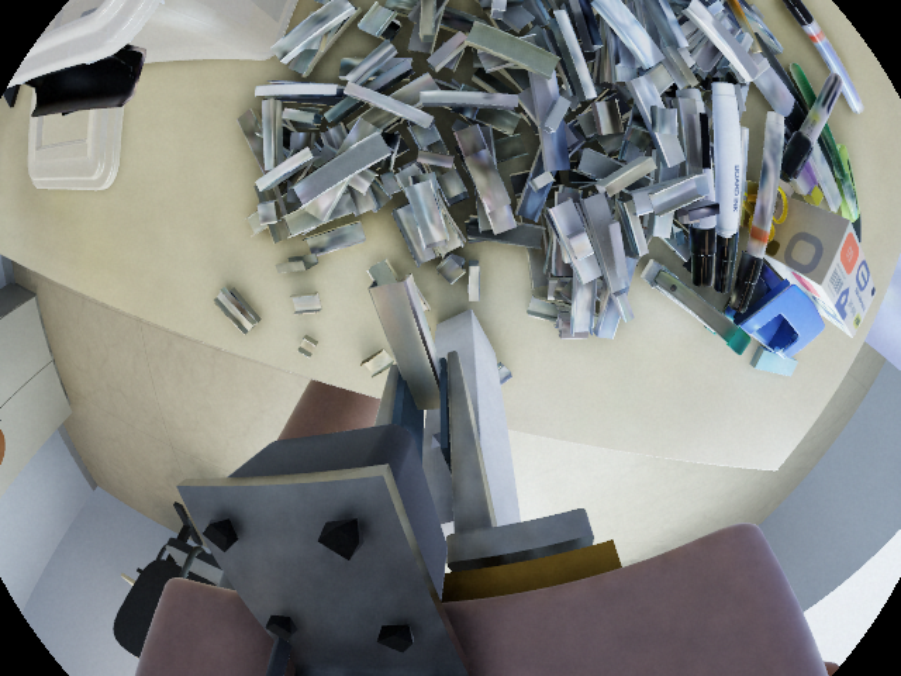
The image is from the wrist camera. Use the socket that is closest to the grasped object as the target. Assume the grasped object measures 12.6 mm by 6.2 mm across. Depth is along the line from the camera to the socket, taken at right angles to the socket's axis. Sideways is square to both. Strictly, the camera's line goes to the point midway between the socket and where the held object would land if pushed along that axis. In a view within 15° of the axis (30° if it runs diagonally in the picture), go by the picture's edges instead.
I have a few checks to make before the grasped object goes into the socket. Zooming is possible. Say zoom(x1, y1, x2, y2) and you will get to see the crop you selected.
zoom(330, 280, 510, 460)
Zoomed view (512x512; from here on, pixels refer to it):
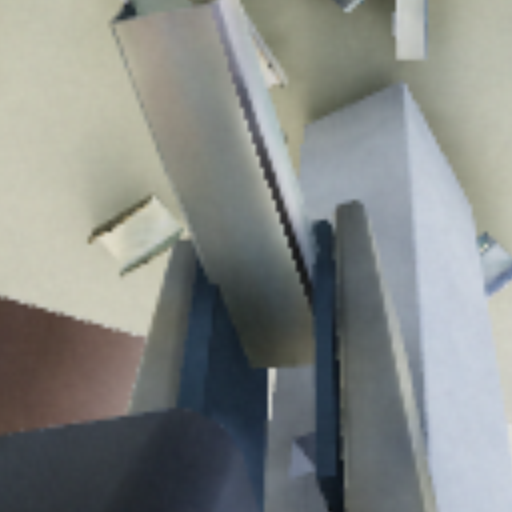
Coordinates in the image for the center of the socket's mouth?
[336, 443]
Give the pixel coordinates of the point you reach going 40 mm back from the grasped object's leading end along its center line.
[194, 74]
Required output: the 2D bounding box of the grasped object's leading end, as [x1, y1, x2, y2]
[242, 330, 345, 369]
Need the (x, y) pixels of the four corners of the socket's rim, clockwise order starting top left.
[292, 439], [383, 406], [384, 446], [289, 479]
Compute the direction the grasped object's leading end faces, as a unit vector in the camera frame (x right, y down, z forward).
[0.24, 0.83, 0.50]
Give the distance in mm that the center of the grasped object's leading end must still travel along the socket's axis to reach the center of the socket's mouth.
16.5 mm
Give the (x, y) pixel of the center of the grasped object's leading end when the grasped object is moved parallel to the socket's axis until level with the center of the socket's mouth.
[353, 432]
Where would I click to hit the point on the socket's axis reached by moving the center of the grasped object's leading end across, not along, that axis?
[276, 361]
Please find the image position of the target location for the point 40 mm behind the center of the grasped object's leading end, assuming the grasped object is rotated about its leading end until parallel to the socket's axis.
[119, 97]
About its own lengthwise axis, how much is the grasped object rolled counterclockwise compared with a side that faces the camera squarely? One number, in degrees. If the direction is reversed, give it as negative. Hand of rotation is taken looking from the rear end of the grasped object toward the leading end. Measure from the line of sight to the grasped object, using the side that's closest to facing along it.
-26
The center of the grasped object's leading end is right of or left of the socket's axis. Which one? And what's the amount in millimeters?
right, 2.7 mm
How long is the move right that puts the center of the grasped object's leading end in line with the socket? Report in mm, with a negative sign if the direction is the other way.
-2.7
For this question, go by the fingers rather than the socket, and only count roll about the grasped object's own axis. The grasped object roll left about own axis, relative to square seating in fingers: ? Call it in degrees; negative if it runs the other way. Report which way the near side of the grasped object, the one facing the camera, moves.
+12
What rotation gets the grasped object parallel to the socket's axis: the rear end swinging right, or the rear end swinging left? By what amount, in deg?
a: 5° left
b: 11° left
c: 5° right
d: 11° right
b
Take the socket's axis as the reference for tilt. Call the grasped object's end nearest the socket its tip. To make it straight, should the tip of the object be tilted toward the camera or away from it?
The tip should be tilted 8° toward the camera.
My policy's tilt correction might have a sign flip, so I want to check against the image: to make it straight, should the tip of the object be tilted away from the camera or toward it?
The tip should be tilted toward the camera.
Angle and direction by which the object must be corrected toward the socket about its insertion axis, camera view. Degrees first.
10° counterclockwise
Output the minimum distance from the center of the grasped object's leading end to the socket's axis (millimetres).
2.7 mm
